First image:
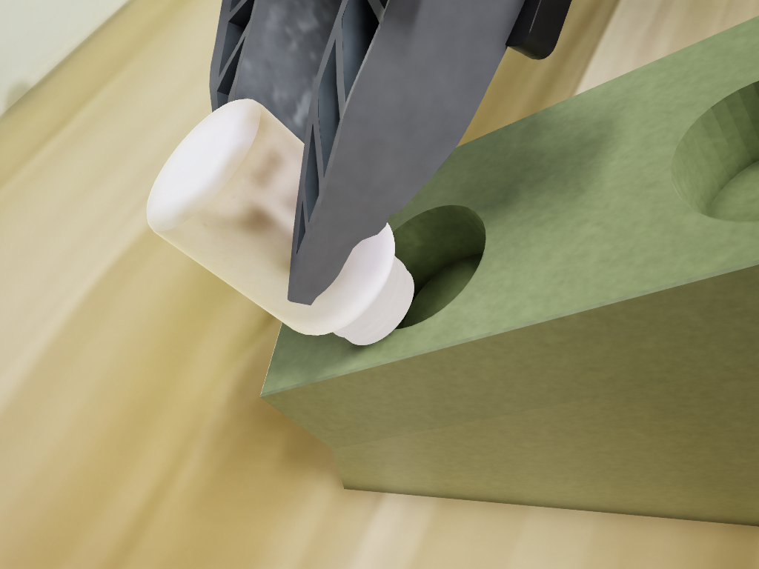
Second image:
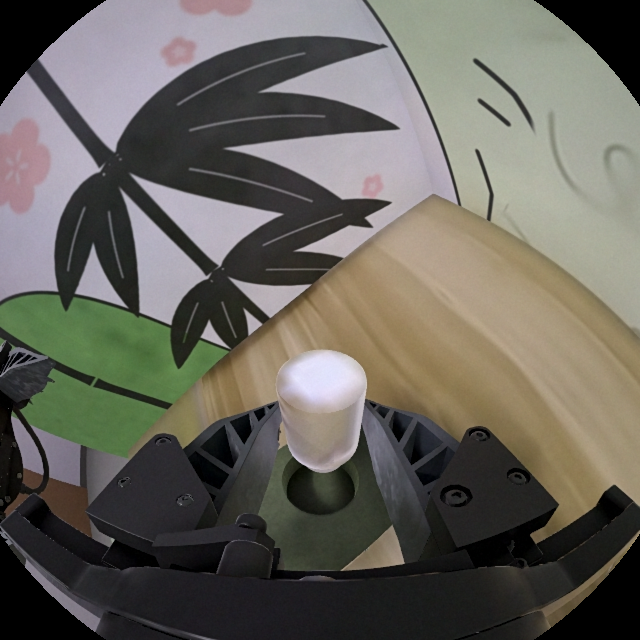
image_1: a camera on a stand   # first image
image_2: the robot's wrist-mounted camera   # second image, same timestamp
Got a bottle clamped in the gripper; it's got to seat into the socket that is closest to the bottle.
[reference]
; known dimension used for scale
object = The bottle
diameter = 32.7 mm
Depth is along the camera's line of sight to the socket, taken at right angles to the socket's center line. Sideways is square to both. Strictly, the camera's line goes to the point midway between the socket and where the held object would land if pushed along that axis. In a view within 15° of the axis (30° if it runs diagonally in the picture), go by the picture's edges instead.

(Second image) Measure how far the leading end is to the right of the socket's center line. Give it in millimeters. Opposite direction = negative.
1.6
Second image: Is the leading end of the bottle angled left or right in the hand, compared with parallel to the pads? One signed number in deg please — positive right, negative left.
0
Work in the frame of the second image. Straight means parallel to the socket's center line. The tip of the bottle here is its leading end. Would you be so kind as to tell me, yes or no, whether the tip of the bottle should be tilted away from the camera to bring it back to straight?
Yes
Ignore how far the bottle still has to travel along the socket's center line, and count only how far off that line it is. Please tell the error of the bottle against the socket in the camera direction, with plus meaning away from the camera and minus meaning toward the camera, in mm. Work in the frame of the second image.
+13.7 mm
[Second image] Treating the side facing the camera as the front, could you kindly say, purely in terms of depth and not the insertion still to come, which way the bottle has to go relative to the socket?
Toward the front
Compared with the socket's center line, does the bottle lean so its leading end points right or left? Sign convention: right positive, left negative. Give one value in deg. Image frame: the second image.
1
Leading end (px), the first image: [377, 304]
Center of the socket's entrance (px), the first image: [418, 264]
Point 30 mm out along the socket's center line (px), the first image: [342, 183]
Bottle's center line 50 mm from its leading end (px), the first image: [221, 179]
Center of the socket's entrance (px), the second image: [320, 479]
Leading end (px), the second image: [323, 453]
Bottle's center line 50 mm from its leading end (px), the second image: [321, 387]
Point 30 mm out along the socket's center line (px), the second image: [319, 453]
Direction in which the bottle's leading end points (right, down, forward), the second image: [0.02, 0.85, 0.53]
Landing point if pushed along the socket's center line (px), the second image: [323, 454]
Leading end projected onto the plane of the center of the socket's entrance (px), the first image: [379, 306]
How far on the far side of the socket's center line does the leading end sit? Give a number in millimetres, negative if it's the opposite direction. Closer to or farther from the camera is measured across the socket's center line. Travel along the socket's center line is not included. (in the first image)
-0.8
